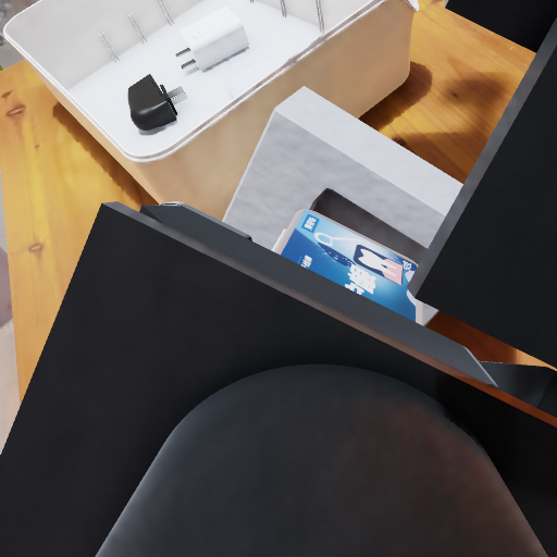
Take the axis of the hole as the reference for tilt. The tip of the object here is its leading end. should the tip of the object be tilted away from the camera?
no
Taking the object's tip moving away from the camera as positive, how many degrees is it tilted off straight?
5°
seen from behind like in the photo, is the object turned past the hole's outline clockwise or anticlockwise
anticlockwise
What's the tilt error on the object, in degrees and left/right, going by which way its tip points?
5° left
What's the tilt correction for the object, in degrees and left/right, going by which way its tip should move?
5° right
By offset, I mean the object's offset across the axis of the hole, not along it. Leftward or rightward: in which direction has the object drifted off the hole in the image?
Leftward
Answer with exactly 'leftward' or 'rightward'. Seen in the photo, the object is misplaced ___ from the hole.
leftward
